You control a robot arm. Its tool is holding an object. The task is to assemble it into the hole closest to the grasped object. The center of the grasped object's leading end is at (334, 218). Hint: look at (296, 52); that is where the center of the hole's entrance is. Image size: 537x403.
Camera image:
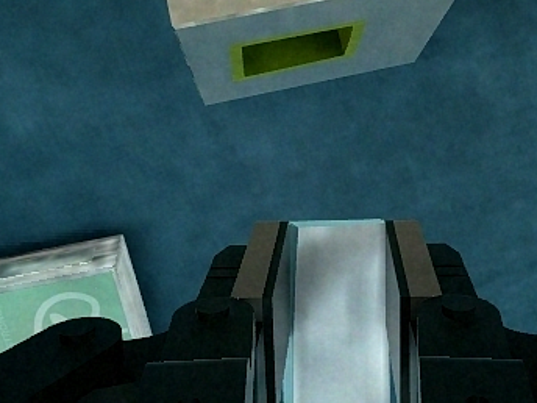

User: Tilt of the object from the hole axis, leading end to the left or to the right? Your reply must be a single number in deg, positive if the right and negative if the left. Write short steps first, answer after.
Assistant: Leading end at (334, 218)
30 mm back along its center line: (340, 369)
If it were straight, that would be at (368, 366)
The difference has a component of 28.3 px to the left
At about 5.01 px/mm, that's 28.3 / 5.01 = 5.6 mm
Its rear end leans asin(5.6 / 30) = 11° that way, so its leading end points to the right
Answer: 11

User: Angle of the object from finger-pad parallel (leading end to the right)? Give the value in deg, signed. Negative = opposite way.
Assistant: -2

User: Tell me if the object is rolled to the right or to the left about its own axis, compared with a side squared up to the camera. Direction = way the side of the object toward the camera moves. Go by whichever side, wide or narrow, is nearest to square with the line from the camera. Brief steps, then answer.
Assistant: Across its leading end, its midline runs from (287, 219) to (379, 217)
Square to the camera, that would run from (287, 220) to (381, 216)
So it's rolled about 15° to the right
Answer: Right

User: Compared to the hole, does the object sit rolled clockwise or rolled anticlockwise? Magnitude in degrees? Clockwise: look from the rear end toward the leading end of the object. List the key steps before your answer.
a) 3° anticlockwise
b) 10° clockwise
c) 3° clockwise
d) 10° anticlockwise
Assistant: Across its leading end, its midline runs from (287, 219) to (379, 217)
Matched to the hole, that would run from (287, 220) to (381, 216)
So it's rolled about 10° clockwise
Answer: b

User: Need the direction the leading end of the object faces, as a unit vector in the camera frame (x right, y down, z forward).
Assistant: [-0.04, -0.98, 0.18]

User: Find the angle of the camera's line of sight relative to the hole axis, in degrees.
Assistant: 74

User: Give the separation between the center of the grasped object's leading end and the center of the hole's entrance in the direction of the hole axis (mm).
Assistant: 36.5

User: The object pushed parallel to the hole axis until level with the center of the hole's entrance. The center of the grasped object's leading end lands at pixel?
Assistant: (296, 52)

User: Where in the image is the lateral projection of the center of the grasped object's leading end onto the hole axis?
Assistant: (334, 218)
